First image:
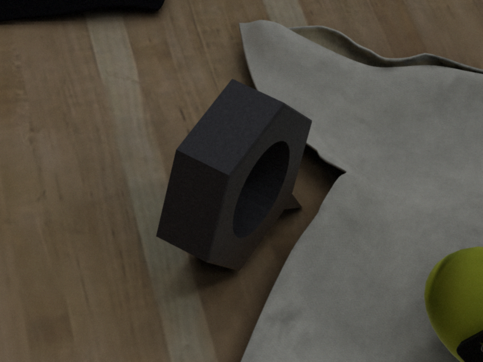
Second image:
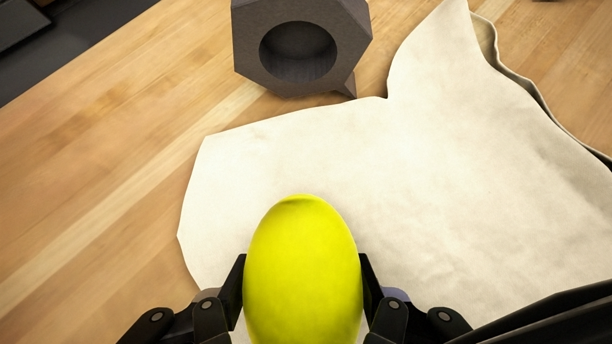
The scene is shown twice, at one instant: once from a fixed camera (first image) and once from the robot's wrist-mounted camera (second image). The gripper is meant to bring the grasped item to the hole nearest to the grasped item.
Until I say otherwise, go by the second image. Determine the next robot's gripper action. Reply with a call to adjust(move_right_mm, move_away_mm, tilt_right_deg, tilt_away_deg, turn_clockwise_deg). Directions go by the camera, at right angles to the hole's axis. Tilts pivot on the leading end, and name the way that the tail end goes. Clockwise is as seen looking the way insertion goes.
adjust(0.0, -0.1, 0, -6, 0)
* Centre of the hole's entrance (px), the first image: [261, 189]
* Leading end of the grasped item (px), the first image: [430, 272]
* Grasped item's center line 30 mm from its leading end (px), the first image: [476, 298]
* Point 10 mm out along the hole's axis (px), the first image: [276, 196]
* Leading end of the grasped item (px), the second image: [300, 193]
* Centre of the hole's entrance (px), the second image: [298, 57]
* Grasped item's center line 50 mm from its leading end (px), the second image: [302, 274]
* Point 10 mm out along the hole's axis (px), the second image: [298, 67]
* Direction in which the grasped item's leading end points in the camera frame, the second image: [-0.03, -0.98, 0.20]
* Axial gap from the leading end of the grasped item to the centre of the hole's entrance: 112 mm
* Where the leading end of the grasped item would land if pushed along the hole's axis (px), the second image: [298, 57]
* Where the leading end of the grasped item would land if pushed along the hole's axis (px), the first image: [261, 189]
